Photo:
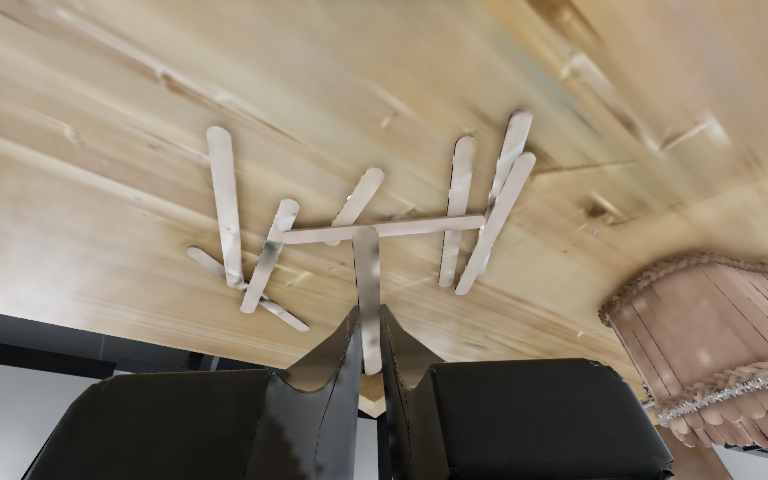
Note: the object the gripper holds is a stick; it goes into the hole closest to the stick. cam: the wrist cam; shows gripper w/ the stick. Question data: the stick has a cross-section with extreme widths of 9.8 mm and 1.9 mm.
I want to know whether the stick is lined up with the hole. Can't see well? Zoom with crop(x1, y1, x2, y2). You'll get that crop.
crop(320, 320, 420, 420)
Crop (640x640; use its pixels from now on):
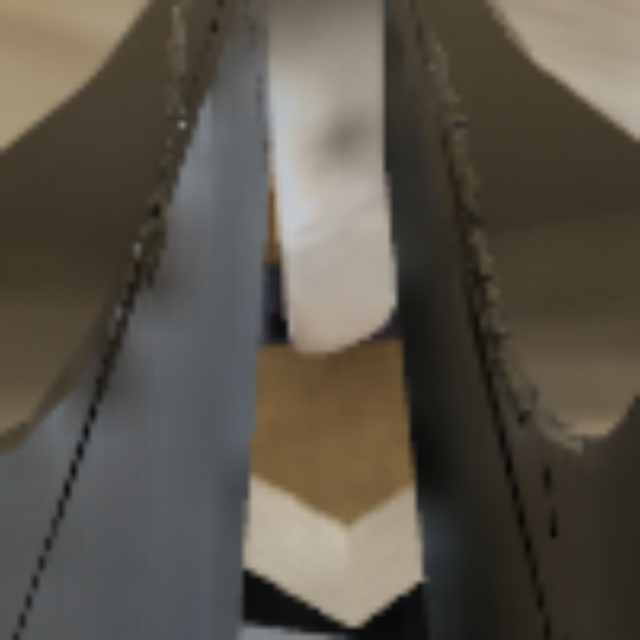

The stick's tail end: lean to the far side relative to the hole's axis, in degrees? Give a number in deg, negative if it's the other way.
+3

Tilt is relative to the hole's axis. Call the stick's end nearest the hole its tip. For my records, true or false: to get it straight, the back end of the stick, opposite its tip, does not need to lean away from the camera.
True

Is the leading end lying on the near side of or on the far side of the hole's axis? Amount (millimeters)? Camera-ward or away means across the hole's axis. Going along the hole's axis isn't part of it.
Near side, 7.0 mm

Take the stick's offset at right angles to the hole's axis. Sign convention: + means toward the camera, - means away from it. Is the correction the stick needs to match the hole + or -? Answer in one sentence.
The correction is -.

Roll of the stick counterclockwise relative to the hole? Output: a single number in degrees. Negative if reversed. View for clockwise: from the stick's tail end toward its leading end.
+19

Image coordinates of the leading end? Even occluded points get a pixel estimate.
(342, 339)

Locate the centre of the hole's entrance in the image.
(341, 300)

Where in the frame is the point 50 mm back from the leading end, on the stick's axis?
(325, 46)

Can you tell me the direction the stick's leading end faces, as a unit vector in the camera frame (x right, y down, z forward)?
[0.00, 0.73, 0.69]

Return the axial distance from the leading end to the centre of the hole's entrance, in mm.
8.5 mm

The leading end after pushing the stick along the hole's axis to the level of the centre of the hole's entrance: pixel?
(344, 373)

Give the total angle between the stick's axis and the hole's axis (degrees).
3 degrees
